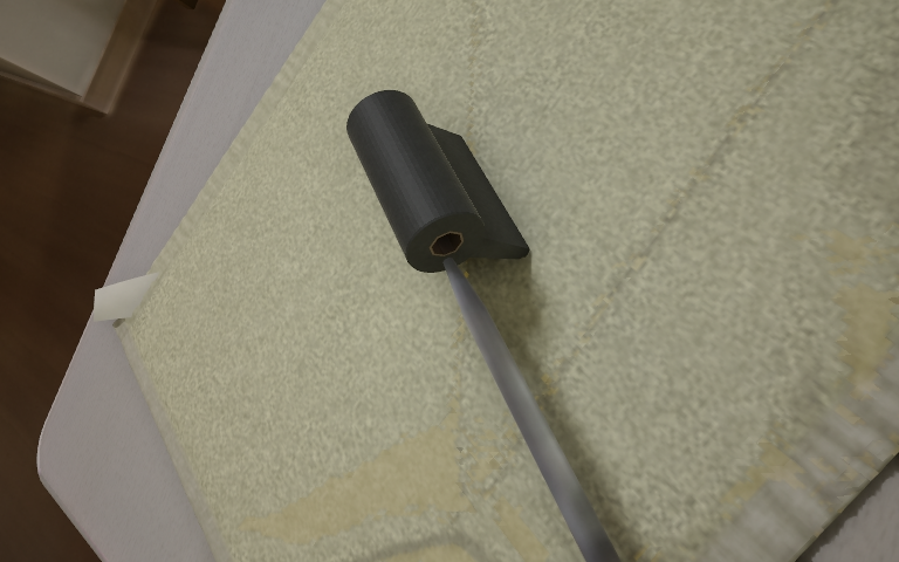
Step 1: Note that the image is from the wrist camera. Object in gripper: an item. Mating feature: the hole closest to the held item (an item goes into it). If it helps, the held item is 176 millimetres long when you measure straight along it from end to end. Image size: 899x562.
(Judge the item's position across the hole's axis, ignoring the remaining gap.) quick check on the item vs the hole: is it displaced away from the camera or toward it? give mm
away from the camera, 4 mm

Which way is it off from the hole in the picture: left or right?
Left
